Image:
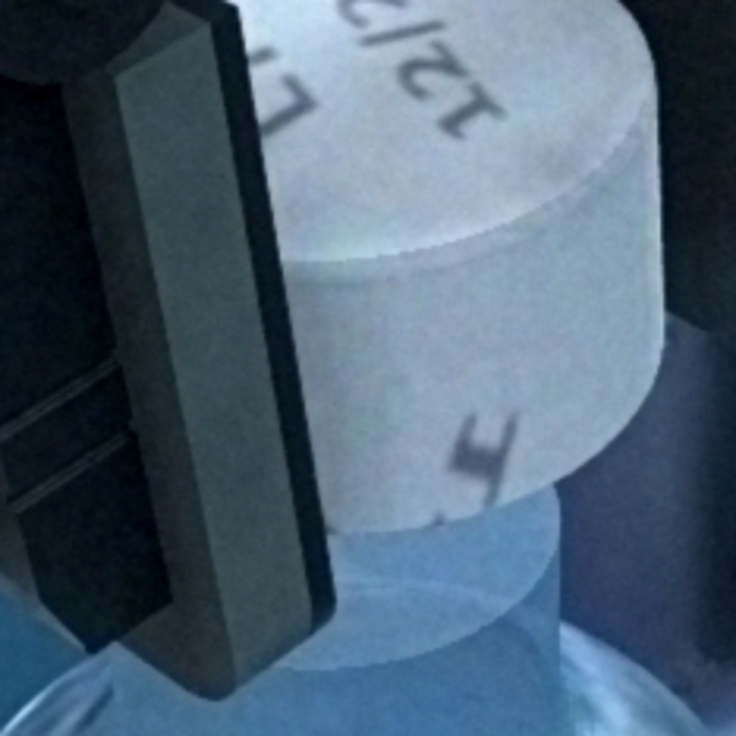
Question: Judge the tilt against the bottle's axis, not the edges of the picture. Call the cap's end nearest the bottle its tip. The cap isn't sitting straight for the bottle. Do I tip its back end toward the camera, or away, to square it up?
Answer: Away
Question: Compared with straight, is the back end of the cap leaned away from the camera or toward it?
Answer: Toward the camera
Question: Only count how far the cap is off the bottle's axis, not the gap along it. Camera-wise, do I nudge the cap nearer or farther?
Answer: nearer
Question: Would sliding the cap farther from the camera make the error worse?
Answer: Yes
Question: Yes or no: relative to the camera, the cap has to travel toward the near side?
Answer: Yes
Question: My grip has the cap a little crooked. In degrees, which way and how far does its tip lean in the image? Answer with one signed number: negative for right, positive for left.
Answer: -3°
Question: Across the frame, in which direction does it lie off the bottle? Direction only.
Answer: right
